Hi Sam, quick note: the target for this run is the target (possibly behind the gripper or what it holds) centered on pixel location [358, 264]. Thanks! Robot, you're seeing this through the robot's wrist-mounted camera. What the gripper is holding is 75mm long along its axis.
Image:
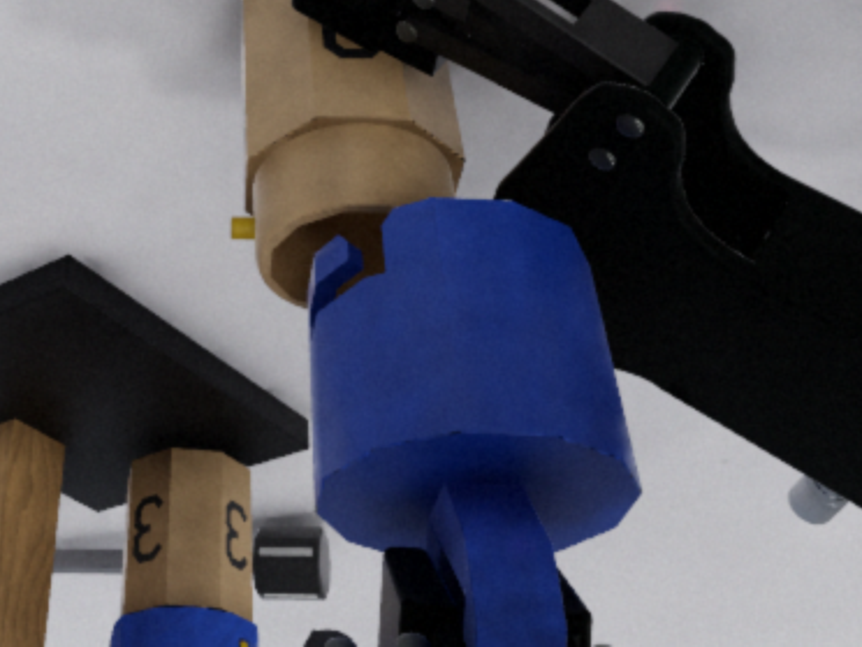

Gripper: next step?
Move the held piece 15.2 mm left and 3.8 mm away from the camera. Then slide it straight on.
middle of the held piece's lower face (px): (445, 279)
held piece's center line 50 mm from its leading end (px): (482, 563)
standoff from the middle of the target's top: 7.2 mm
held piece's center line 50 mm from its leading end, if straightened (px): (487, 564)
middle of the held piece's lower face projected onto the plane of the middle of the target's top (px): (440, 245)
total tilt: 1.0°
